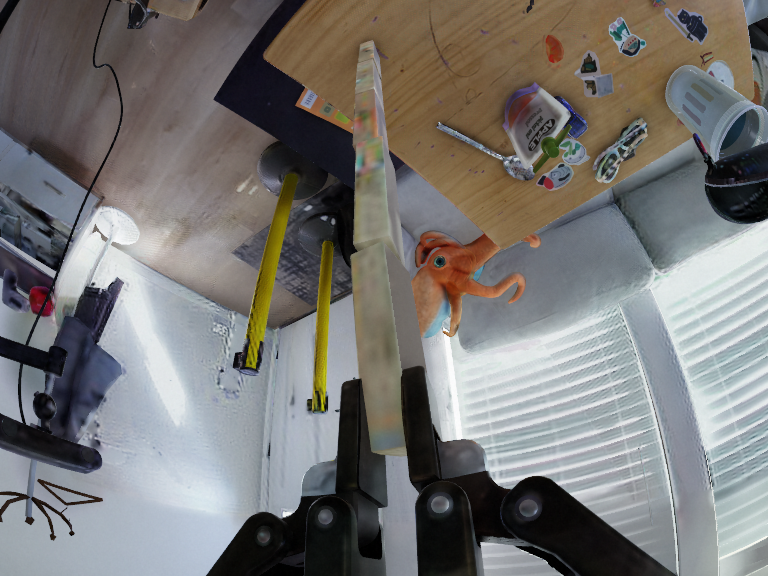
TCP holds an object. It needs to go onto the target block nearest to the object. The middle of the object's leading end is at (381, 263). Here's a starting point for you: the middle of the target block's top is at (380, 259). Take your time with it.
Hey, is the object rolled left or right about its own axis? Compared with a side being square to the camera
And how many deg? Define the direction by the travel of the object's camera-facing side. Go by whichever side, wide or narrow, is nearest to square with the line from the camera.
Left, 24°
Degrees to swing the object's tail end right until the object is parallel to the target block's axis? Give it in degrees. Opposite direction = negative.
-3
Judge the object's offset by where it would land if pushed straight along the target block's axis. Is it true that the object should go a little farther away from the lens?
No
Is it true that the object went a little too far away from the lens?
Yes
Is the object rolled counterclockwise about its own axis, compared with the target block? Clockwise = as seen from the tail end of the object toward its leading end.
Yes
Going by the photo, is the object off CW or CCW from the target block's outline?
It's off 10° CCW.
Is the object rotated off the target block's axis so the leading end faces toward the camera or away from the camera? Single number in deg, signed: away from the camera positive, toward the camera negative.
0
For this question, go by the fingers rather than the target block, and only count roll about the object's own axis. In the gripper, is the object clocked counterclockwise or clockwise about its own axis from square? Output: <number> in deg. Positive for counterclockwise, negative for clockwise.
11
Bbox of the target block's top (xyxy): [352, 234, 406, 279]
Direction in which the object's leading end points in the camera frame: [-0.10, -0.82, 0.57]
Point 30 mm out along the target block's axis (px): (384, 323)
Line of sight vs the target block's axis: 50°
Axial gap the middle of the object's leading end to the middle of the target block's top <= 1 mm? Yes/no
Yes
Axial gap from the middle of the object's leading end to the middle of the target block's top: 0.9 mm
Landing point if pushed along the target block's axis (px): (381, 262)
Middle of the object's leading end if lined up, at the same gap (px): (380, 260)
